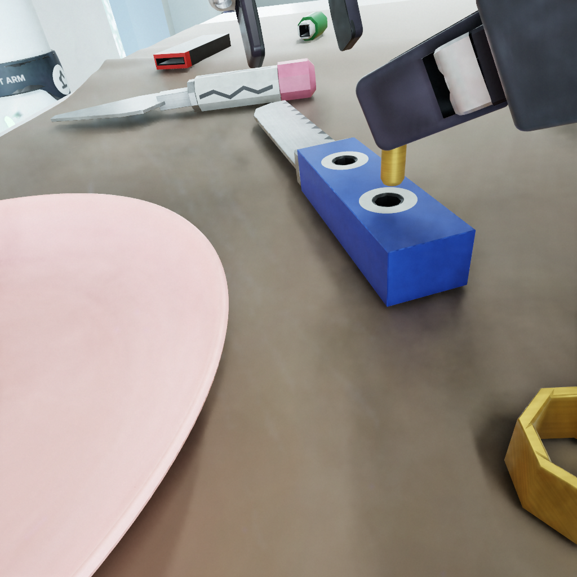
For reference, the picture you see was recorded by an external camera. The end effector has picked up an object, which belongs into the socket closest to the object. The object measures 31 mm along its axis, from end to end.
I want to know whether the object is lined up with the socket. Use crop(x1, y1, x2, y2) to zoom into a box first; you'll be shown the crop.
crop(340, 130, 470, 260)
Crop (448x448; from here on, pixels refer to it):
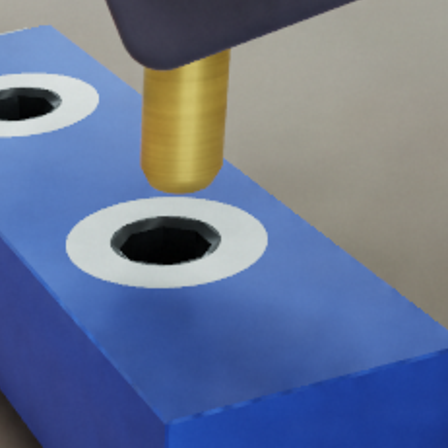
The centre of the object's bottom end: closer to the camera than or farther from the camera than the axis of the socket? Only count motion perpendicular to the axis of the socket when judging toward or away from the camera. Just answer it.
Closer
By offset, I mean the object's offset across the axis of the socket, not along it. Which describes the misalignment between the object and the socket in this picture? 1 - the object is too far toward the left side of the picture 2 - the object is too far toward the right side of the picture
2
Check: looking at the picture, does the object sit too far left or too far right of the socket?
Too far right
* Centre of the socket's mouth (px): (164, 240)
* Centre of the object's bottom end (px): (180, 182)
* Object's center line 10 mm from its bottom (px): (185, 84)
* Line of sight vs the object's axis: 65°
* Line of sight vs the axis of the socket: 63°
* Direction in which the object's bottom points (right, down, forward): [0.10, 0.79, 0.61]
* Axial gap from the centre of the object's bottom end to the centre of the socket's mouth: 0.9 cm
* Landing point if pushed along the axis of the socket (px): (177, 267)
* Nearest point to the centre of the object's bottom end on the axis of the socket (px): (166, 157)
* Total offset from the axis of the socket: 0.6 cm
